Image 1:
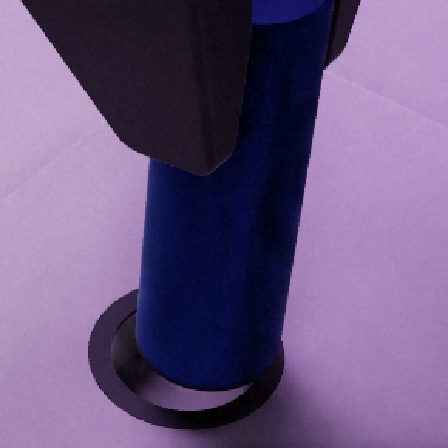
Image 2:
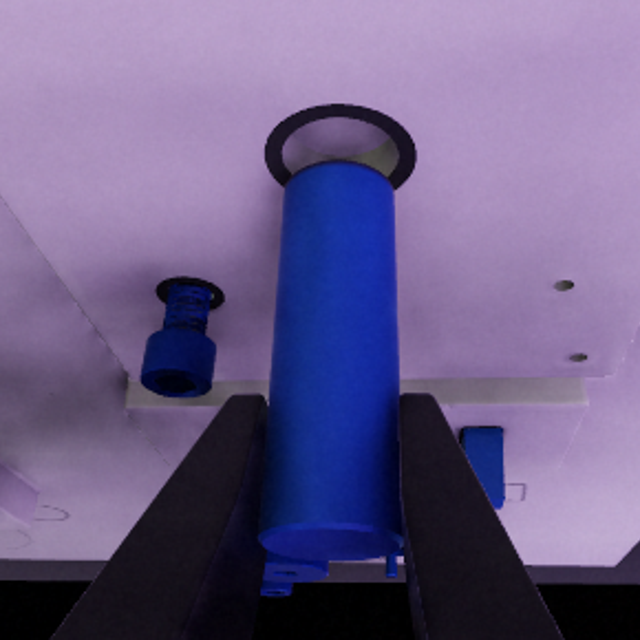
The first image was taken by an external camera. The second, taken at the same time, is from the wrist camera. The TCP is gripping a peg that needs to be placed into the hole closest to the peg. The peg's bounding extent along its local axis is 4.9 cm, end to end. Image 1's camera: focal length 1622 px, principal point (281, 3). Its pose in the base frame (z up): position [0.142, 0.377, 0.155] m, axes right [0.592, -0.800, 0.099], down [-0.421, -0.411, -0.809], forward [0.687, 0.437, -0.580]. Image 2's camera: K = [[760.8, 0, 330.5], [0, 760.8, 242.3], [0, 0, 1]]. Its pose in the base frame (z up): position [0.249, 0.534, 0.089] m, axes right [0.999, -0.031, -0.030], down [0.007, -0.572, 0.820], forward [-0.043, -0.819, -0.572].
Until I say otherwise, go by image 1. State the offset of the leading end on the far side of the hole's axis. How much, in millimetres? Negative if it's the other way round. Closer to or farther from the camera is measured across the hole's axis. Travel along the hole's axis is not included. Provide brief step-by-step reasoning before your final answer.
Image 1: leading end at (207, 338), hole at (186, 351)
Image 2: leading end at (339, 193), hole at (340, 158)
Let g be the gap along the axis, d the offset away from image 1's camera, and s the offset to the right in image 1
s ≈ 2.2 mm
In image 1 it looks 1.6 mm out along the axis: 0.67 g + 0.74 d - 0.01 s = 1.6
In image 2 it looks 5.0 mm out along the axis: 0.75 g - 0.4 d + 0.53 s = 5.0
Solving: g = 4.2 mm, d = -1.6 mm
Answer: -1.6
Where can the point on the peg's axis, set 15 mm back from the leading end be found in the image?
(219, 240)
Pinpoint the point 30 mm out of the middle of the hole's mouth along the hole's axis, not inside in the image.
(205, 151)
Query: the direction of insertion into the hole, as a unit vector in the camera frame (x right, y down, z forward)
[-0.10, 0.81, 0.58]
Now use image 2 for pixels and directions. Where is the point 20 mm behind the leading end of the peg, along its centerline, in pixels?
(336, 313)
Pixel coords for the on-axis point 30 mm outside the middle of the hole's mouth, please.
(334, 342)
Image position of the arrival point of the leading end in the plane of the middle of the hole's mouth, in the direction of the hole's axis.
(339, 171)
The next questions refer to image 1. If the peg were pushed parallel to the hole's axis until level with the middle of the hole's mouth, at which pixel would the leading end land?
(205, 364)
